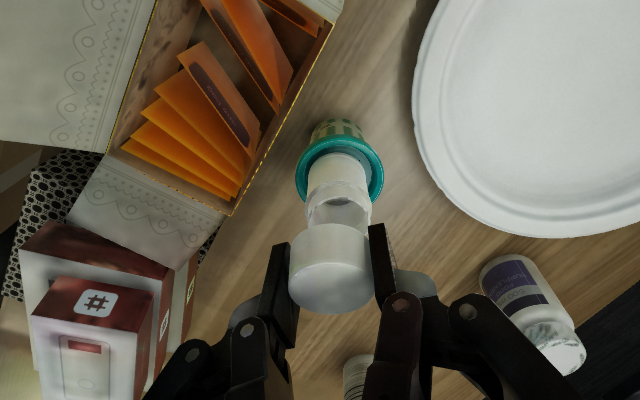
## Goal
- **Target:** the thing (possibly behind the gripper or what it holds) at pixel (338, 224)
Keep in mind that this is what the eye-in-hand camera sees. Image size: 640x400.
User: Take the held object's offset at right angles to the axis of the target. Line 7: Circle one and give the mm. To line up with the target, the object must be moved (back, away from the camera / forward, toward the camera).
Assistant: Back, away from the camera, 5.3 mm

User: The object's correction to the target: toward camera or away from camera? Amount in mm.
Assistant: Away from camera, 5.3 mm.

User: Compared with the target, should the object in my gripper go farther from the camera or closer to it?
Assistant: It should go farther from the camera.

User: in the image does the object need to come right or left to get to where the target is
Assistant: right

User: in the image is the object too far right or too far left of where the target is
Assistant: too far left

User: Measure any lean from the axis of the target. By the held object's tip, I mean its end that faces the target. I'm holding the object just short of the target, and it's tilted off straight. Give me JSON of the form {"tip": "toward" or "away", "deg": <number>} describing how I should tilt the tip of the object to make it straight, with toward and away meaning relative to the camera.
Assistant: {"tip": "away", "deg": 12}
